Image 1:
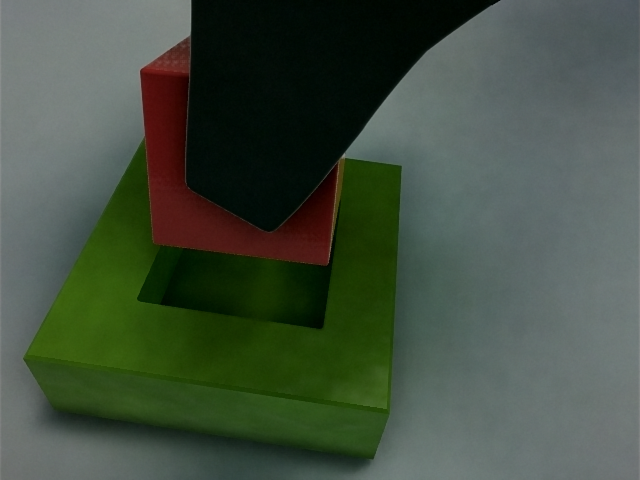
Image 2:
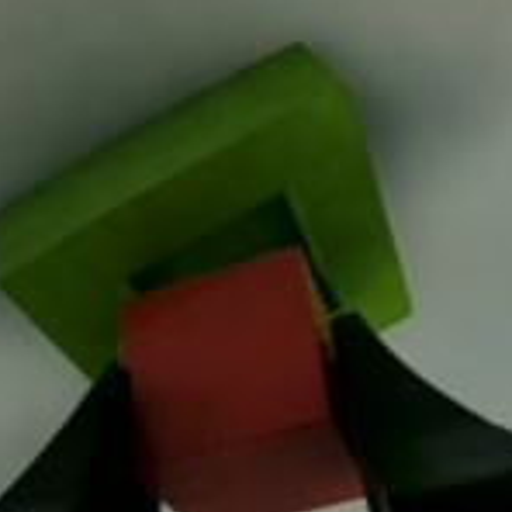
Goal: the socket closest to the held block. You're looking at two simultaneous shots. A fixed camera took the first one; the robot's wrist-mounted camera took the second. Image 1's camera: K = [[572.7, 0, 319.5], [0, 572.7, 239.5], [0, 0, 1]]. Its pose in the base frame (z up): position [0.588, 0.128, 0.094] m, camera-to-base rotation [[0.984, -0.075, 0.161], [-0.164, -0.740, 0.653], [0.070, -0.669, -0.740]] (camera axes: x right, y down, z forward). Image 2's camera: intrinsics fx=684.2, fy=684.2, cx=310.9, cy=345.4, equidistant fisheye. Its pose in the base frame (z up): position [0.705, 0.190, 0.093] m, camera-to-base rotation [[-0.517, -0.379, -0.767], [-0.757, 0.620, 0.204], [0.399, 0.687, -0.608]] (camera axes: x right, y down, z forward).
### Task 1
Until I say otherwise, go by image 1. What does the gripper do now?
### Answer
Swing the held block's back end 16 degrees toward the viewer, pivoting on its leading end. Move the held block 2.6 mm to the left and 2.3 mm toward the viewer. Then push it straight in.
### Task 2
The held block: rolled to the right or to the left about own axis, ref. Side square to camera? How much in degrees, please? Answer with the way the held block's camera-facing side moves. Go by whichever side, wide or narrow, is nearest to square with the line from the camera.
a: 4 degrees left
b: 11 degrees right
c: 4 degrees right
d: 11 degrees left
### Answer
d
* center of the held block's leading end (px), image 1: (257, 213)
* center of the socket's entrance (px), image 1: (248, 245)
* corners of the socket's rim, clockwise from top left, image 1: (188, 178), (342, 199), (322, 329), (136, 301)
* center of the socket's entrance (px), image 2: (238, 297)
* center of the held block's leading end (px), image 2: (238, 325)
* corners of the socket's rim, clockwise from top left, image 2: (111, 286), (292, 184), (343, 307), (195, 389)
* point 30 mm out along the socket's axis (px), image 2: (285, 388)
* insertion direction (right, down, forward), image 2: [-0.40, -0.69, 0.61]
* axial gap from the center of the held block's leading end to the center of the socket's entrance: 9.7 mm
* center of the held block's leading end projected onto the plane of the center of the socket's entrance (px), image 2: (225, 298)
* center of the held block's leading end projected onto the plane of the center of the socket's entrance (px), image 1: (258, 239)
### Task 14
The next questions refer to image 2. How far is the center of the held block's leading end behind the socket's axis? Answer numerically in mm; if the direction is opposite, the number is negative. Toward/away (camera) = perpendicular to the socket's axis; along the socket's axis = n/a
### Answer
-1.9
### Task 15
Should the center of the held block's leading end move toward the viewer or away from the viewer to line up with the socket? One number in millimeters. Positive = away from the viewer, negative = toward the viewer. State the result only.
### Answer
+1.9
